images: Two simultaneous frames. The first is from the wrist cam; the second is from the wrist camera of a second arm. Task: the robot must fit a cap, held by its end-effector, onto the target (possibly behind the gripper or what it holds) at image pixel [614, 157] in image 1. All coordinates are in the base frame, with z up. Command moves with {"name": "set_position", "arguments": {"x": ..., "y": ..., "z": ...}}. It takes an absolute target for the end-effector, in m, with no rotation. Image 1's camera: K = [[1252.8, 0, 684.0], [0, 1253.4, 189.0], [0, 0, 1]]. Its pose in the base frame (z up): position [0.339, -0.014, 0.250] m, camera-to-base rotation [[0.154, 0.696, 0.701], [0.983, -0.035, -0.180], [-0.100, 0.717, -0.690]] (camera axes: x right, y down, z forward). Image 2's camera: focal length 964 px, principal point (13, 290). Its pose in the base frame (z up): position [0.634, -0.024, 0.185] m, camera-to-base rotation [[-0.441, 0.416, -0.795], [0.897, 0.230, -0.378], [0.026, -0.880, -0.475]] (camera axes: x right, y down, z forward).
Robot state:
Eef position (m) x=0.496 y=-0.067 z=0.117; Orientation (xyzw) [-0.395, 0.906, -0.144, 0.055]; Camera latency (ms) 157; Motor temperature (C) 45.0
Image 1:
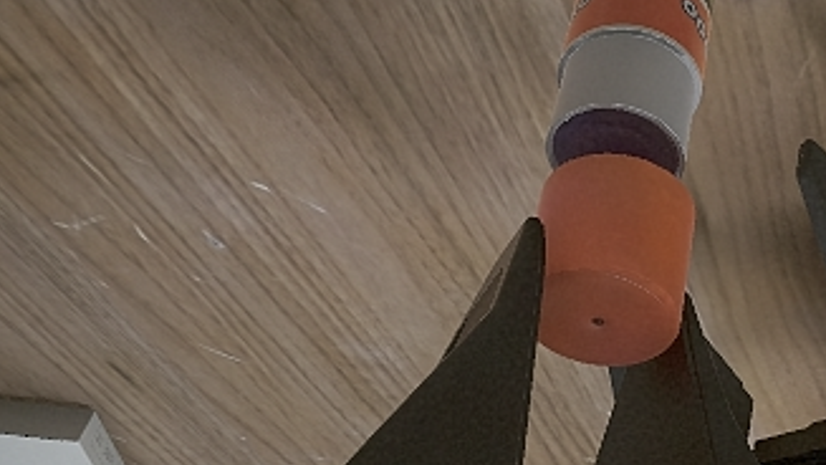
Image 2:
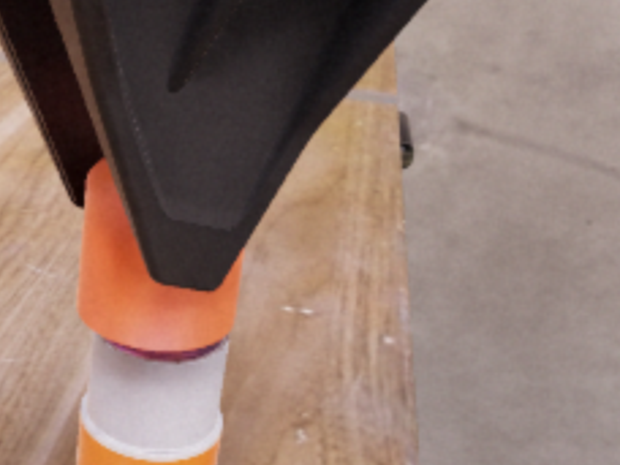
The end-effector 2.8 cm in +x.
{"name": "set_position", "arguments": {"x": 0.524, "y": -0.067, "z": 0.117}}

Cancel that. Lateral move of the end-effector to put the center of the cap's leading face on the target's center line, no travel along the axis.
{"name": "set_position", "arguments": {"x": 0.490, "y": -0.067, "z": 0.117}}
